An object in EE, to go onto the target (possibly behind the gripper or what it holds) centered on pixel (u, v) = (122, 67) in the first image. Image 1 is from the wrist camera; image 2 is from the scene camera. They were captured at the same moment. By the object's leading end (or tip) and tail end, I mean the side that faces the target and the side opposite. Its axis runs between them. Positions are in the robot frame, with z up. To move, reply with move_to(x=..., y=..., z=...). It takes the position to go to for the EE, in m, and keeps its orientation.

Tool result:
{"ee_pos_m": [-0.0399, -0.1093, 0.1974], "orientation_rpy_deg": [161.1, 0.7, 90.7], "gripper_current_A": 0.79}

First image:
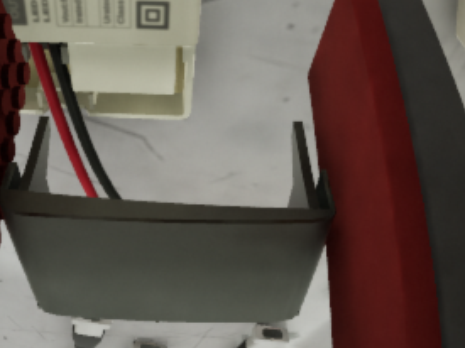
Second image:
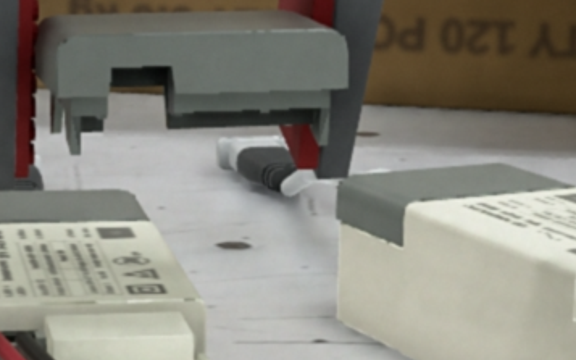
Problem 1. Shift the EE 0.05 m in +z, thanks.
move_to(x=-0.0399, y=-0.1093, z=0.2474)
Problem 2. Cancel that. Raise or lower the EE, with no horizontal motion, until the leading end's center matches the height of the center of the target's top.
move_to(x=-0.0399, y=-0.1093, z=0.1711)
